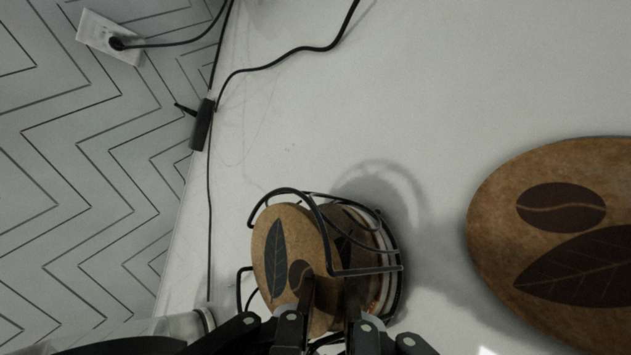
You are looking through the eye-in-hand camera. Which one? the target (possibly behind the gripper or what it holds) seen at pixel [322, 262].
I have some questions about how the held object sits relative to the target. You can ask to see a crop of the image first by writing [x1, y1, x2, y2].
[200, 110, 440, 350]
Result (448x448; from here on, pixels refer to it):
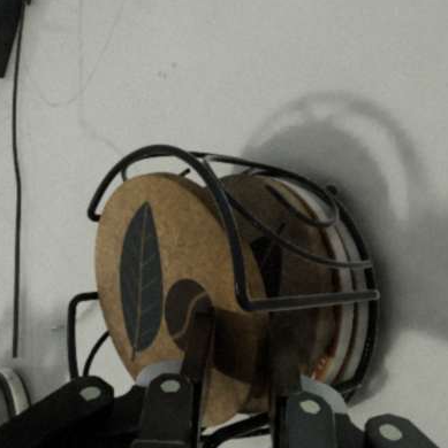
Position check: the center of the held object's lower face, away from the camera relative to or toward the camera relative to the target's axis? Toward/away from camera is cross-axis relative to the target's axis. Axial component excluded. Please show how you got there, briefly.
Leading end at (175, 290), target at (228, 285)
Gap along the axis ≈ 26.1 mm
Pushed straight on, it lands at (222, 288)
Its miss has a component of 6.4 px away from the camera
Scale that way ≈ 1.52 px/mm
Offset = 6.4 / 1.52 = 4.2 mm
Answer: Away
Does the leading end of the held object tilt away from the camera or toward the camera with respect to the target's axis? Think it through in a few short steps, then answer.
Leading end at (175, 290)
10 mm back along its center line: (156, 298)
If it were straight, that would be at (155, 291)
The difference has a component of 0.4 px toward the camera
At about 1.44 px/mm, that's 0.4 / 1.44 = 0.3 mm
Its rear end leans asin(0.3 / 10) = 2° that way, so its leading end points away from the camera
Answer: Away
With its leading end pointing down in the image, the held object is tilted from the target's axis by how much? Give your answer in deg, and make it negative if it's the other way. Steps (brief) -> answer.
Leading end at (175, 290)
10 mm back along its center line: (156, 298)
If it were straight, that would be at (155, 291)
The difference has a component of 7.6 px down in the image
At about 2.68 px/mm, that's 7.6 / 2.68 = 2.8 mm
Its rear end leans asin(2.8 / 10) = 16° that way, so its leading end points up in the image
Answer: -16
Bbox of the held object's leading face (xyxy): [108, 171, 271, 416]
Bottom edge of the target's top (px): (234, 415)
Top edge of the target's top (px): (223, 175)
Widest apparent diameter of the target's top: 240 px
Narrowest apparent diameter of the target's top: 156 px
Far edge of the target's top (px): (162, 288)
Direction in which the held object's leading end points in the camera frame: [0.69, -0.07, 0.72]
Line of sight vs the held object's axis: 54°
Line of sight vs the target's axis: 47°
